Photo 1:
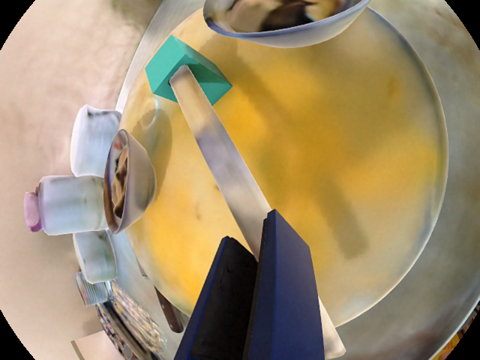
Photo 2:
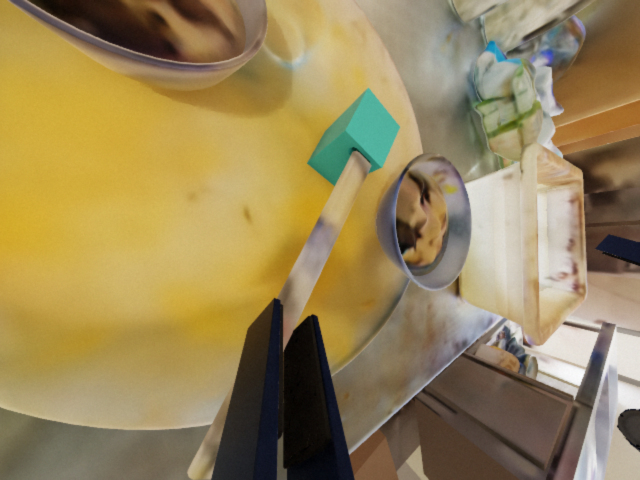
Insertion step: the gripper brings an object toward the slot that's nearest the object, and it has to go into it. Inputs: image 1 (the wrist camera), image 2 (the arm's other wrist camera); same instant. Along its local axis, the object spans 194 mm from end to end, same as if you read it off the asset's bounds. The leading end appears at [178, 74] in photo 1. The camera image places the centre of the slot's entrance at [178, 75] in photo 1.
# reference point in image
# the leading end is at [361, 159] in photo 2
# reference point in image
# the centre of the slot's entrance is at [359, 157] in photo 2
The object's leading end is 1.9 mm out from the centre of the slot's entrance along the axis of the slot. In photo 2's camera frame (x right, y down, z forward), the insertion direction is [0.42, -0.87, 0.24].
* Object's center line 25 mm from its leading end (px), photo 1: [189, 95]
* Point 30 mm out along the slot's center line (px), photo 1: [192, 100]
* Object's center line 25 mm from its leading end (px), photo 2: [348, 187]
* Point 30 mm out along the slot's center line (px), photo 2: [343, 190]
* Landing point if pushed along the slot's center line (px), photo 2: [362, 157]
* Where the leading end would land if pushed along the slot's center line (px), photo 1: [178, 73]

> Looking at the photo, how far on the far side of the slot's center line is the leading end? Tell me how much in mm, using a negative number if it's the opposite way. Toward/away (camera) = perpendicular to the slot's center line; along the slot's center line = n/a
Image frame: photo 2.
-1.3

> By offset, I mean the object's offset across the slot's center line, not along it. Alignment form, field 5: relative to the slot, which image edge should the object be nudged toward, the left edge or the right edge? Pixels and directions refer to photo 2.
Left edge

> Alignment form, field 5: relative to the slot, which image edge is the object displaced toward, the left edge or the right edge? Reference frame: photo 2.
Right edge
